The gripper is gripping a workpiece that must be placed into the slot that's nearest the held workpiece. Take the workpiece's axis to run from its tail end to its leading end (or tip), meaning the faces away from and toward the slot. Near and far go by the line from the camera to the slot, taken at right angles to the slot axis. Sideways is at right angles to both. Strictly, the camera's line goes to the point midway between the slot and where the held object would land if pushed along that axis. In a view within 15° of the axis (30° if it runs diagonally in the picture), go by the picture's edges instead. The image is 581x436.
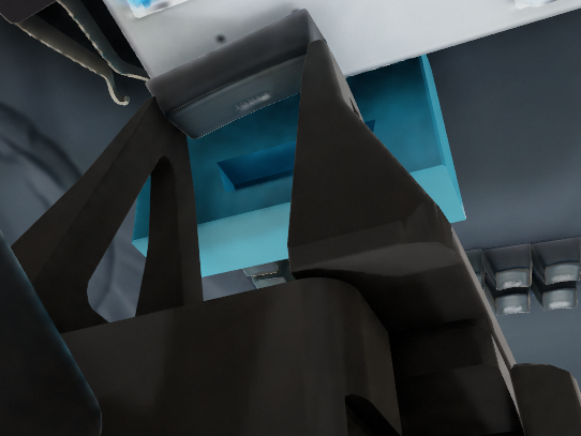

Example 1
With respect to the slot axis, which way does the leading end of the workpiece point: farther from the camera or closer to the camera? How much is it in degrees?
Farther, 9.7°

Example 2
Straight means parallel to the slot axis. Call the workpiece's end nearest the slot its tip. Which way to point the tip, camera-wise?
Toward the camera.

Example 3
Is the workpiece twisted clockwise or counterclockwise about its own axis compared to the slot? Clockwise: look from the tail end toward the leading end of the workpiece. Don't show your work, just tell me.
Counterclockwise

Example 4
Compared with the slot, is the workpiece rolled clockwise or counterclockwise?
Counterclockwise

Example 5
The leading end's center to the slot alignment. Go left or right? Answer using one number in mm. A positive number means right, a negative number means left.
0.1

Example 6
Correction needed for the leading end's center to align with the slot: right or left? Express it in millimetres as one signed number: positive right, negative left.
0.1

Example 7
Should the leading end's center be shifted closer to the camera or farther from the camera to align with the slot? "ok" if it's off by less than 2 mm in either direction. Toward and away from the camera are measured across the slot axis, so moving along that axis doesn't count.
Closer

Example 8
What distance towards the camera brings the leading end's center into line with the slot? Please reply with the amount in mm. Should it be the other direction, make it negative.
5.9

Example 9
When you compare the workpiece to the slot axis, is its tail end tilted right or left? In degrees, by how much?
Left, 5.1°

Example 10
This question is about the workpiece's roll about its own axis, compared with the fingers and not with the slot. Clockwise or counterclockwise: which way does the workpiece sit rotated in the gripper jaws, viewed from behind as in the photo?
Counterclockwise

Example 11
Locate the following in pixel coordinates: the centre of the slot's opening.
[293, 158]

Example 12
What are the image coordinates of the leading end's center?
[257, 100]

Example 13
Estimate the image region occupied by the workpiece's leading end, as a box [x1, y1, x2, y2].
[181, 55, 332, 141]

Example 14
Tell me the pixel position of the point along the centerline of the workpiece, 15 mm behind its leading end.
[231, 68]

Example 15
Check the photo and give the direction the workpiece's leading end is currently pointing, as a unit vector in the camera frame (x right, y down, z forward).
[0.44, 0.45, 0.78]

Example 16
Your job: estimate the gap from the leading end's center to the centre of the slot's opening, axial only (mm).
18.0 mm

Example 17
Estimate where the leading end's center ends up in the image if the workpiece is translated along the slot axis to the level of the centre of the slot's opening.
[284, 143]

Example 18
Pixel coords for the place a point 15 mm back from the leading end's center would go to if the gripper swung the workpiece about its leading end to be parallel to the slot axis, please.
[232, 58]

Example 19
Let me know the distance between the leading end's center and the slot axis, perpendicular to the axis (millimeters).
5.9 mm
